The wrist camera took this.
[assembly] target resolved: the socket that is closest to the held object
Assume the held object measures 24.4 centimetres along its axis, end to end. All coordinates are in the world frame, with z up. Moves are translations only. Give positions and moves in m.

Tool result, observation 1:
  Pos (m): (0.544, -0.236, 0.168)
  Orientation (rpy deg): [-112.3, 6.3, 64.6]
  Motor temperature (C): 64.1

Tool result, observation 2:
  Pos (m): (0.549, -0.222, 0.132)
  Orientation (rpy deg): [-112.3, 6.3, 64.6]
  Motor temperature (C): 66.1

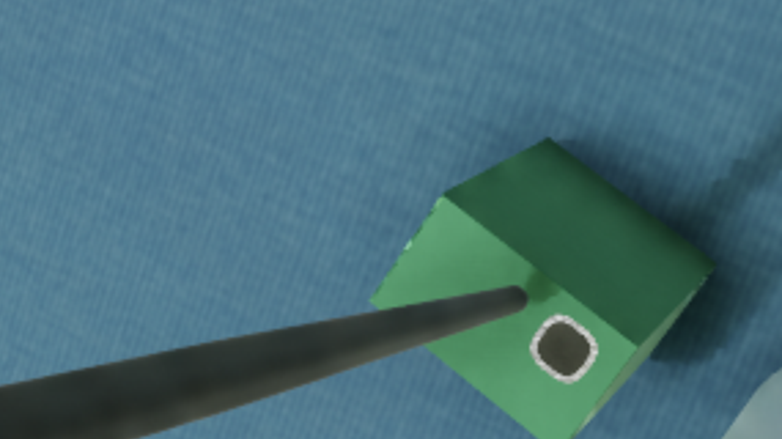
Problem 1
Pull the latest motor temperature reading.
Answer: 66.1 C

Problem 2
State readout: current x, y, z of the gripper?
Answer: (0.549, -0.222, 0.132)

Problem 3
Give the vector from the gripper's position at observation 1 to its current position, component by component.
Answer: (0.005, 0.014, -0.036)

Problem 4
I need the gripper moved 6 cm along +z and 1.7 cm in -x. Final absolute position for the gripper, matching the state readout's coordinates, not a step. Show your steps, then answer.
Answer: Now at (0.549, -0.222, 0.132)
Move by (-0.017, 0.000, 0.060)
x: 0.549 - 0.017 = 0.532
y: -0.222 + 0.000 = -0.222
z: 0.132 + 0.060 = 0.192
Answer: (0.532, -0.222, 0.192)
